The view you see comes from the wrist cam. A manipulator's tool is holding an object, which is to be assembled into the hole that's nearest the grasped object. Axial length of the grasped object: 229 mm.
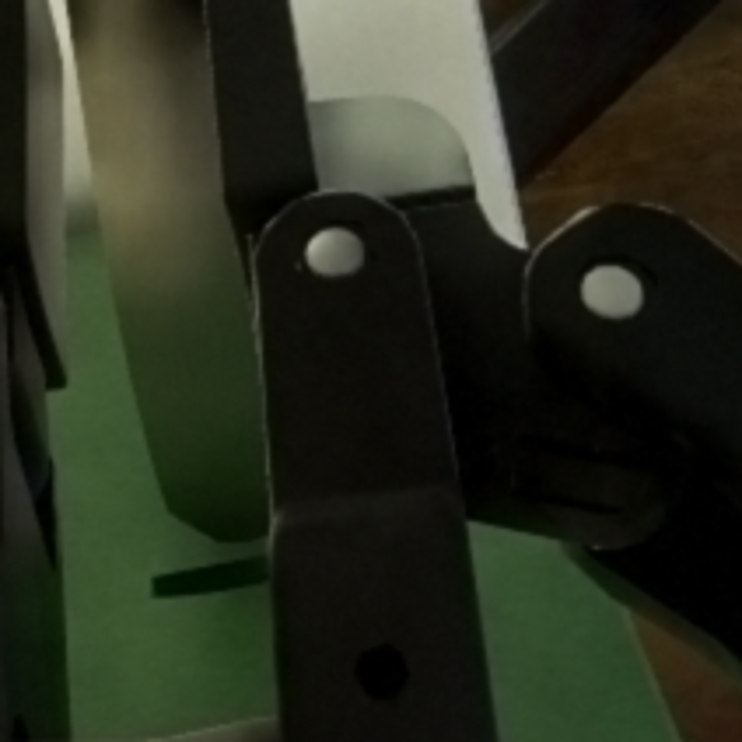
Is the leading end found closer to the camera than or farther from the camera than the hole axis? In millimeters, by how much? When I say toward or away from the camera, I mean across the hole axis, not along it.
4.9 mm farther
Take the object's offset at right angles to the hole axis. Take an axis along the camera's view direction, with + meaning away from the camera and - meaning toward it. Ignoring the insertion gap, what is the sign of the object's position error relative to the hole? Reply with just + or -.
+
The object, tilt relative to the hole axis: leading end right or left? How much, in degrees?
0°
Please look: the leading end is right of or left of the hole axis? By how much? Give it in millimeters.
2.3 mm right
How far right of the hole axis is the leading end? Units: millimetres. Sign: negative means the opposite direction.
2.3
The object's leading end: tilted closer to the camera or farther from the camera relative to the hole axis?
Farther
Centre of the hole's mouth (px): (232, 575)
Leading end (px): (244, 532)
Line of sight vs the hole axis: 52°
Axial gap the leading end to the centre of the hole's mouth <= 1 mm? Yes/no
Yes
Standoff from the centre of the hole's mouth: 1.0 mm
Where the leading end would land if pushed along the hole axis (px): (246, 539)
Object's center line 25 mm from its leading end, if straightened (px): (200, 330)
